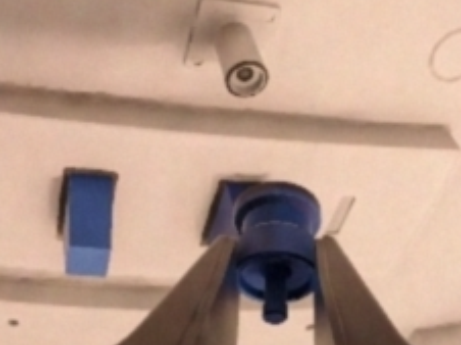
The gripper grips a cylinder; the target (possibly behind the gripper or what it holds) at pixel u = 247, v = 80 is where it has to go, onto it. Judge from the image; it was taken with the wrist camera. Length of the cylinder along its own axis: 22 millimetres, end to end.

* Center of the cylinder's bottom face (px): (277, 209)
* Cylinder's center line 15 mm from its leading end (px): (275, 279)
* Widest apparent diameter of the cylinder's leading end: 87 px
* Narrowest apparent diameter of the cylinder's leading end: 59 px
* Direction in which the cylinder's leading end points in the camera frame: [0.03, -0.49, 0.87]
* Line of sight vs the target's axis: 37°
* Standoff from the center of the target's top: 24.7 mm
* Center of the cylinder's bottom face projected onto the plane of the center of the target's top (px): (247, 120)
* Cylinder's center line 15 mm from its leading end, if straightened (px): (300, 278)
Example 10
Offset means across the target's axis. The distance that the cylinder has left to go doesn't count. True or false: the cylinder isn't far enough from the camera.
False
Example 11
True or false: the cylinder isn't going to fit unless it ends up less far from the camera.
True
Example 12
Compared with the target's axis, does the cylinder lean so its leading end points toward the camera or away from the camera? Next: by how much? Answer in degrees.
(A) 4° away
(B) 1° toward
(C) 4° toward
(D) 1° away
A
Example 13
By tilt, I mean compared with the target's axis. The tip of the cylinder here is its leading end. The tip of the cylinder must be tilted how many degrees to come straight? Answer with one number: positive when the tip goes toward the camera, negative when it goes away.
+4°
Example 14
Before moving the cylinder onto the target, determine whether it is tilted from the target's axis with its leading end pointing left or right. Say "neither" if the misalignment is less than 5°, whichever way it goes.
Right
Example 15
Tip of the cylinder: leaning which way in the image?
Right
